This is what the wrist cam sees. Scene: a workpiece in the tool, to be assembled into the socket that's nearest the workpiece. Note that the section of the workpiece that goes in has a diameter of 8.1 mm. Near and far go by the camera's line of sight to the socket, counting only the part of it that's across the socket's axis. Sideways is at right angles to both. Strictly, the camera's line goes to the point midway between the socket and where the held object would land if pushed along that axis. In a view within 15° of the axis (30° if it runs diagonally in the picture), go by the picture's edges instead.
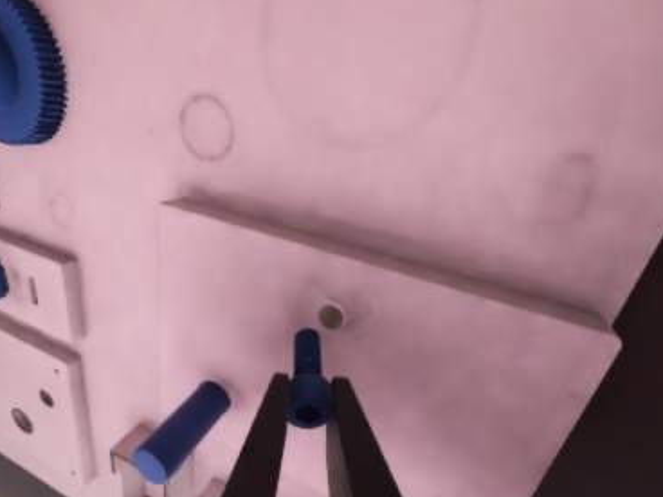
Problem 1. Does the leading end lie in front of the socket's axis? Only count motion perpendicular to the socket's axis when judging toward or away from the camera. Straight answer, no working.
no
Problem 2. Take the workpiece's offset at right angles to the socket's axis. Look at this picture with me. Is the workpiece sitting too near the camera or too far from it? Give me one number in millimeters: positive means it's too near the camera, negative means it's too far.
-5.1 mm
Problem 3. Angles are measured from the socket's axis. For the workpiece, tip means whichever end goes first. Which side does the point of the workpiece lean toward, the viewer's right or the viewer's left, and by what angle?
The viewer's left, 25°
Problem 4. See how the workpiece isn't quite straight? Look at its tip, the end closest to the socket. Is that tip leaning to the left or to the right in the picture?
Left
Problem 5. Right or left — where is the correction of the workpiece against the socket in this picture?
Right
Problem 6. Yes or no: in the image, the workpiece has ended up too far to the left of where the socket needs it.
Yes
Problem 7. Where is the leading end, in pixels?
[307, 336]
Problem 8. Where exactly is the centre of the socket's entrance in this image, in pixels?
[330, 317]
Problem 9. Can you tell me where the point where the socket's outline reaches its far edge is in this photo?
[324, 326]
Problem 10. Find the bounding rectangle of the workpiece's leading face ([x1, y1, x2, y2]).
[294, 326, 319, 346]
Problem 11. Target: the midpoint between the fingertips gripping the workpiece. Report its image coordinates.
[304, 382]
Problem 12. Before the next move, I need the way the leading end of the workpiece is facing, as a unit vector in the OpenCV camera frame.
[-0.02, -0.50, 0.86]
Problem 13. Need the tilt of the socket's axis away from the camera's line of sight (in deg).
35°
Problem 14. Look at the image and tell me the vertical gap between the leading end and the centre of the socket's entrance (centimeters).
0.90 cm
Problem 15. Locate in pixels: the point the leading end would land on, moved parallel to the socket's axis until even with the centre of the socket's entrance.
[317, 323]
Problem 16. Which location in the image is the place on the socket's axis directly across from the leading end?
[321, 331]
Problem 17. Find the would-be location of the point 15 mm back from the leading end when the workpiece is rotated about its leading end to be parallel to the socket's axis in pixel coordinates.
[286, 363]
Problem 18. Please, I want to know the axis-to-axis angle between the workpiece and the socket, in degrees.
26°
